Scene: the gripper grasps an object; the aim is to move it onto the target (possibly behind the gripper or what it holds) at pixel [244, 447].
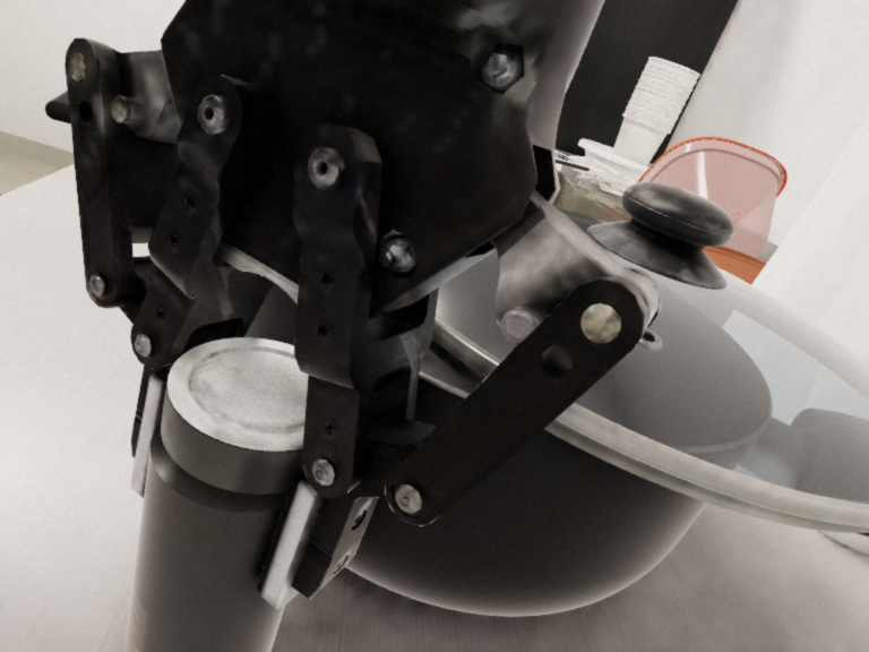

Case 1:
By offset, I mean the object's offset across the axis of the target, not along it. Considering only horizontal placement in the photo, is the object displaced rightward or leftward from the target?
It's displaced rightward.
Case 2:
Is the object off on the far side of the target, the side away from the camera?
Yes
